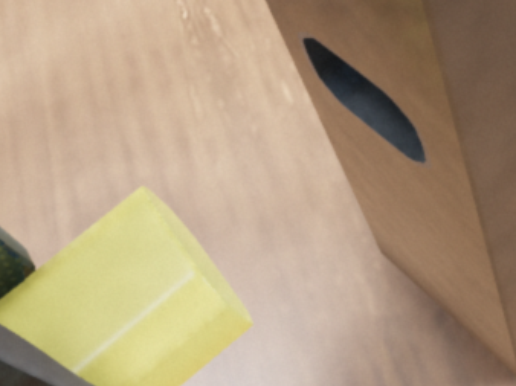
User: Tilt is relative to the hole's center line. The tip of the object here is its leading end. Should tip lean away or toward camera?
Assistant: away
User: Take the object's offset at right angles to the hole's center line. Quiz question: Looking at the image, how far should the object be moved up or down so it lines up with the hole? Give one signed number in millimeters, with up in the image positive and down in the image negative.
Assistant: +1.7 mm
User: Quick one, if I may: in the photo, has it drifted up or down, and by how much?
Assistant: Down, 1.7 mm
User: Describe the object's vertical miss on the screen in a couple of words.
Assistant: Too far down
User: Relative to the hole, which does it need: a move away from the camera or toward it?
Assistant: away
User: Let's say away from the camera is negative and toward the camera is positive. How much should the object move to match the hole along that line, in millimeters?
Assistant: -7.0 mm
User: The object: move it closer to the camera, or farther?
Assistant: Farther
